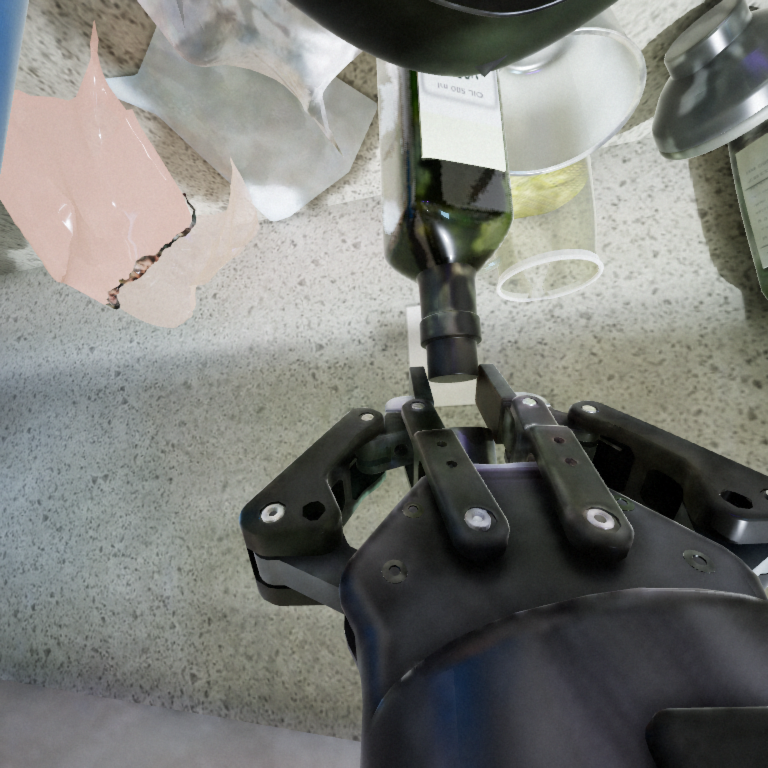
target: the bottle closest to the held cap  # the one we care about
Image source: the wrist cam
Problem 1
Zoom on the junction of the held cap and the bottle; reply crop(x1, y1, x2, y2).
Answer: crop(420, 320, 550, 450)
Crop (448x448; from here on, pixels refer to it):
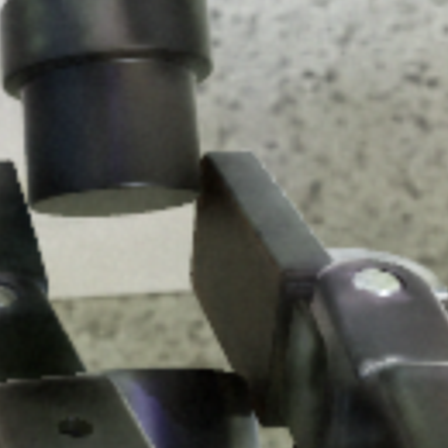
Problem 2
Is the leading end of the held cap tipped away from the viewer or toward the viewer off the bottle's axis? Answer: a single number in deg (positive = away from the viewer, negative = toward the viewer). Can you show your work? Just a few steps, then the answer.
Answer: If it were straight, the held cap would be seen about 89° from end-on
It's seen about 81° from end-on
Its tail end leans 89 - 81 = 8° toward the viewer, so its leading end points away from the viewer
Answer: 8
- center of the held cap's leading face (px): [130, 386]
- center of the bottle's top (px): [114, 203]
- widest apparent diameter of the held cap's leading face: 236 px
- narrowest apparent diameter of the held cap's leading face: 36 px
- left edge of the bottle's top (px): [26, 209]
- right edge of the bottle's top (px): [204, 196]
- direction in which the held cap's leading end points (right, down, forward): [-0.02, -0.96, 0.29]
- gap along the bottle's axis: 26.1 mm
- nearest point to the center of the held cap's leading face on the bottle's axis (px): [127, 388]
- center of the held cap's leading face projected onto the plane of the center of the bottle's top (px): [116, 187]
